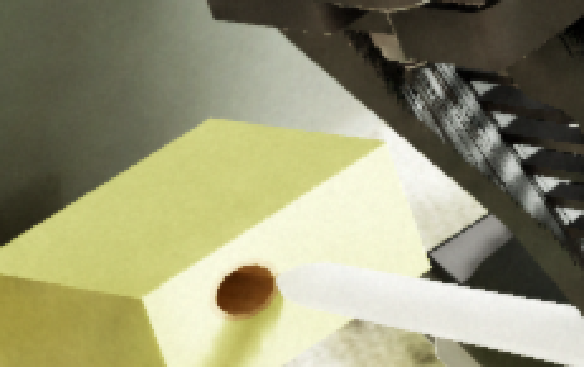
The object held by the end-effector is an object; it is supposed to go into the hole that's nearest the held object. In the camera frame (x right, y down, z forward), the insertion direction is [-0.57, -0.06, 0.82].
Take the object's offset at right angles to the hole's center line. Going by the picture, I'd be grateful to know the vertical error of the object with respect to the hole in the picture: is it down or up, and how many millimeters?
Up, 3 mm
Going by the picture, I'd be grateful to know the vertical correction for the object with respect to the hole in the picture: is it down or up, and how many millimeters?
Down, 3 mm
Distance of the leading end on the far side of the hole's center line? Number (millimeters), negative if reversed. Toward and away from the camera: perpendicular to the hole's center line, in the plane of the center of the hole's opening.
+5
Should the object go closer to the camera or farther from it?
Closer
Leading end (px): (286,278)
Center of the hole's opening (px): (244,289)
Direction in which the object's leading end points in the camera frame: [-0.58, -0.08, 0.81]
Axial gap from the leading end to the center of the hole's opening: 3 mm
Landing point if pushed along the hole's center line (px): (275,277)
